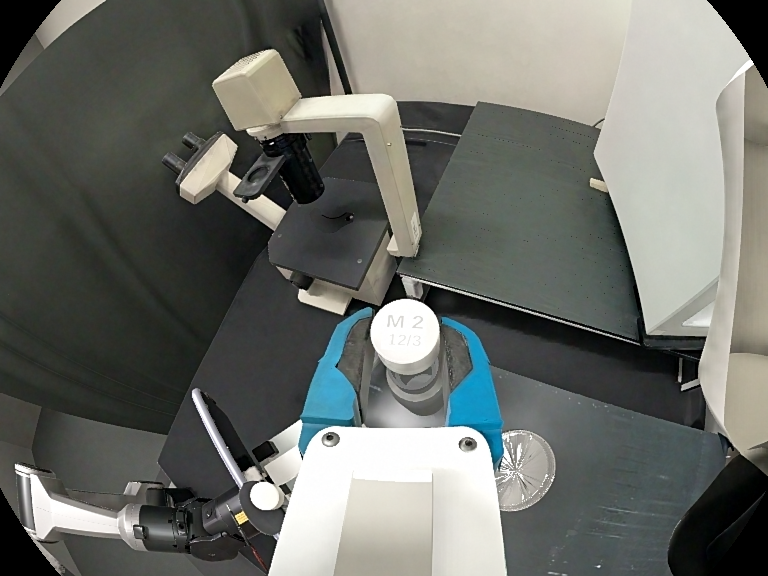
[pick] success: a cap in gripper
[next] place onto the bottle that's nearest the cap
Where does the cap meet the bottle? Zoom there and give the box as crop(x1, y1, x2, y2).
crop(330, 290, 460, 420)
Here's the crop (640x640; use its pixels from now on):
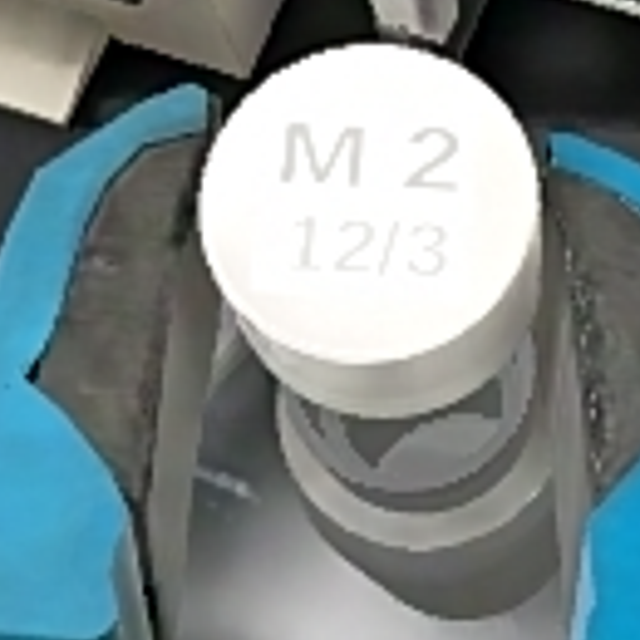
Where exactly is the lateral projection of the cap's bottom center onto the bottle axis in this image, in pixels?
x=399, y=347
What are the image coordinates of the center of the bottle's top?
x=405, y=364
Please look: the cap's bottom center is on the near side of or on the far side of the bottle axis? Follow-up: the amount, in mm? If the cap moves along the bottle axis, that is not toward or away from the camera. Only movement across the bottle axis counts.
far side, 11 mm
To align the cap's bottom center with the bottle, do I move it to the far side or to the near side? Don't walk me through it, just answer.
near side
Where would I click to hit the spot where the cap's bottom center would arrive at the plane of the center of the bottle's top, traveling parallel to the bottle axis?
x=394, y=285
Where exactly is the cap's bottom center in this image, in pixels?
x=387, y=264
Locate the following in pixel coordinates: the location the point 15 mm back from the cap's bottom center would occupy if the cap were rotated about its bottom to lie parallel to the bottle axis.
x=374, y=228
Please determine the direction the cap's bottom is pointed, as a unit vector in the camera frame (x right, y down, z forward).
[0.17, 0.46, 0.87]
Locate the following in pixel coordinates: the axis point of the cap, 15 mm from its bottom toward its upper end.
x=376, y=228
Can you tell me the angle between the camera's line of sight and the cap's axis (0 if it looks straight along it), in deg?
18°
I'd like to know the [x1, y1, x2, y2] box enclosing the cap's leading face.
[233, 120, 543, 417]
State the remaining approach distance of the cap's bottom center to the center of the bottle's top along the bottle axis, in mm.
Unclear when looking along the axis: probably 0 to 14 mm. A side view would help.
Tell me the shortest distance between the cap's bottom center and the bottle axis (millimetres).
12 mm
